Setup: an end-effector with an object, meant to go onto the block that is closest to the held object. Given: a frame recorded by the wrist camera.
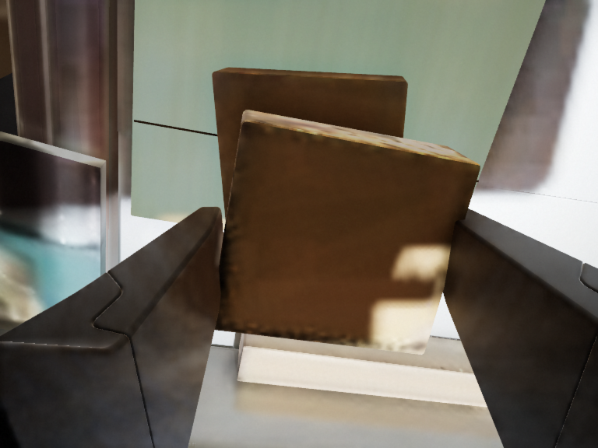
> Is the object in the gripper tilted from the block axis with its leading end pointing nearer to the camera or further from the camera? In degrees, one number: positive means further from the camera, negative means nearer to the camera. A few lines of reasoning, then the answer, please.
Leading end at [328, 223]
10 mm back along its center line: [331, 245]
If it were straight, that would be at [332, 246]
The difference has a component of 0.5 px nearer to the camera
At about 4.11 px/mm, that's 0.5 / 4.11 = 0.1 mm
Its back end leans asin(0.1 / 10) = 1° that way, so its leading end points further from the camera
So: 1

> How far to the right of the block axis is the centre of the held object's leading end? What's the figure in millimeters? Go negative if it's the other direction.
1.9

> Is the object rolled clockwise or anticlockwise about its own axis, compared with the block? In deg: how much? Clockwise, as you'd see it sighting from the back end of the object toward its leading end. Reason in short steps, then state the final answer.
Across its leading end, its midline runs from [224, 205] to [428, 239]
Matched to the block, that would run from [224, 224] to [433, 221]
So it's rolled about 12° clockwise
So: 12° clockwise

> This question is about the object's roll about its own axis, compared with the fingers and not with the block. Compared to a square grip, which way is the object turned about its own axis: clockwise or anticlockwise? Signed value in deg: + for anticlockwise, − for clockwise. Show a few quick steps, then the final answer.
Across its leading end, its midline runs from [224, 205] to [428, 239]
Square in the fingers, that would run from [224, 223] to [433, 222]
So it's rolled about 11° clockwise
So: -11

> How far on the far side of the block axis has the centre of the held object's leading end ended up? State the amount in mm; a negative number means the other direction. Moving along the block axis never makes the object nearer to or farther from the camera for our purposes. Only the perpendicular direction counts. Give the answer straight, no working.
6.1

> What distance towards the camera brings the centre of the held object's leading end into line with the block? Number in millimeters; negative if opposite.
6.1

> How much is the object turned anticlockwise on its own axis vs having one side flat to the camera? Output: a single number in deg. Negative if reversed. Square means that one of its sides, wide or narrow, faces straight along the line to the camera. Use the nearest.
-19

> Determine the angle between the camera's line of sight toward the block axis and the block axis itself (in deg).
23

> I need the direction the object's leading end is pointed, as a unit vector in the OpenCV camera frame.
[-0.01, -0.48, 0.88]

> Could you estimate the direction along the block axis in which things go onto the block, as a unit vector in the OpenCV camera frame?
[-0.03, -0.48, 0.88]

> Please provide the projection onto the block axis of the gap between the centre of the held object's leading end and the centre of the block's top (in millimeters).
20.4

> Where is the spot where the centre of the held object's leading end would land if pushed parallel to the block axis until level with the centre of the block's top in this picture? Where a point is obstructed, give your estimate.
[322, 185]
